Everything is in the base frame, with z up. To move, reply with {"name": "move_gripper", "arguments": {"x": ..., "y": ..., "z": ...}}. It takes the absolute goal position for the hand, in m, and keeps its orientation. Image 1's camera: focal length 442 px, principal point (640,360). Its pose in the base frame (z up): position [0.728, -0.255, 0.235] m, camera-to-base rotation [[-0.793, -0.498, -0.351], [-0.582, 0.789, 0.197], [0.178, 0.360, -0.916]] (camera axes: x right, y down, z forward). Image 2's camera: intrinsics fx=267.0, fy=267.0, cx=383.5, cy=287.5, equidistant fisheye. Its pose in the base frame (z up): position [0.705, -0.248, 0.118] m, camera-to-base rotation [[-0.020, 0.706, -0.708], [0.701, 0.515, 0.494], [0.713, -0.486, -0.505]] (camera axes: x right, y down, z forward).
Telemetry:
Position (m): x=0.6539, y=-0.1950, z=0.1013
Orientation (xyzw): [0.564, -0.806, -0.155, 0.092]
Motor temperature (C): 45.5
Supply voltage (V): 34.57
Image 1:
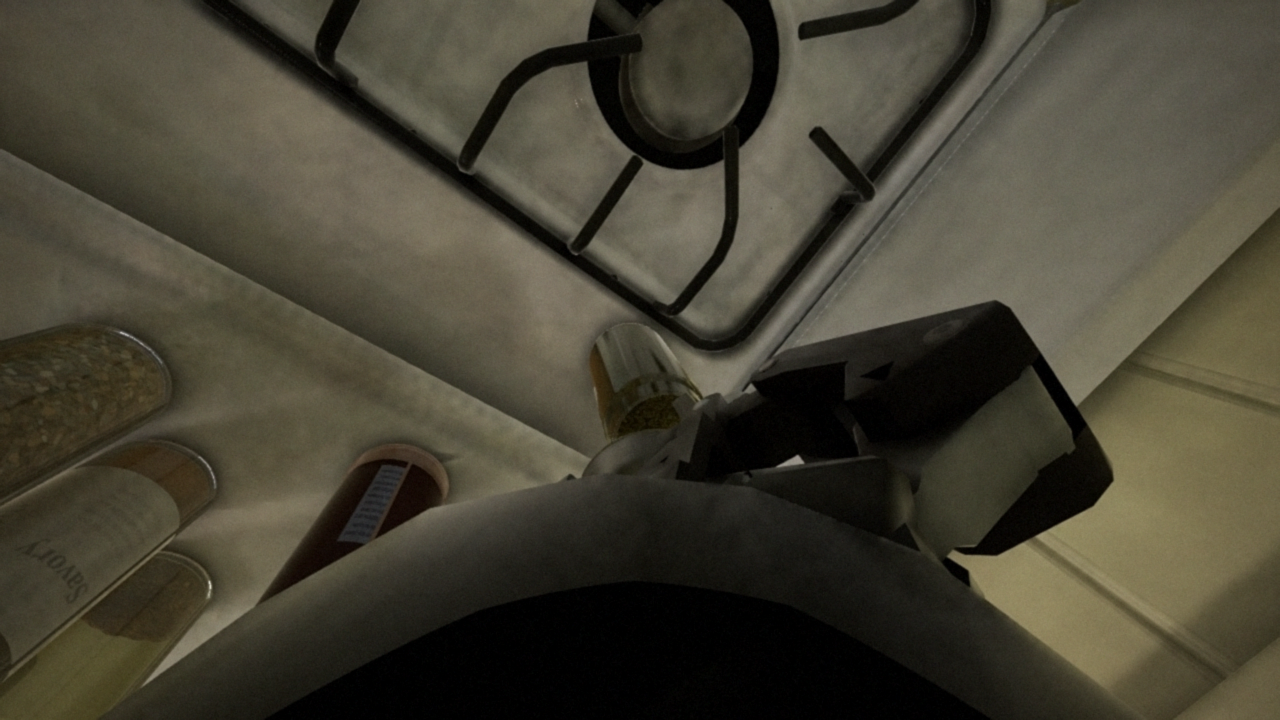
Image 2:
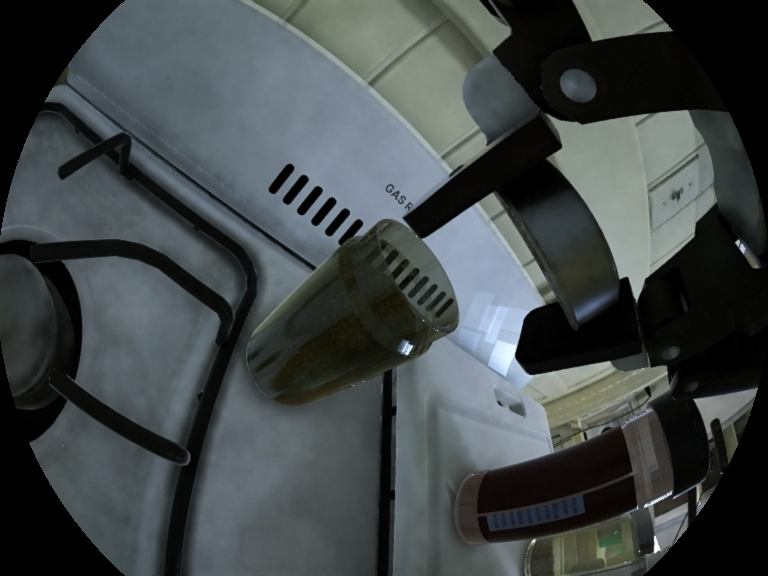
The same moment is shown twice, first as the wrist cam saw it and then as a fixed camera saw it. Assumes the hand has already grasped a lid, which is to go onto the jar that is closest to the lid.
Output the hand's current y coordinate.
-0.1950
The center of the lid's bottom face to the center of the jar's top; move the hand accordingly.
{"name": "move_gripper", "arguments": {"x": 0.6439, "y": -0.2018, "z": 0.0705}}
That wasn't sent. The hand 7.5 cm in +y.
{"name": "move_gripper", "arguments": {"x": 0.6539, "y": -0.1200, "z": 0.1013}}
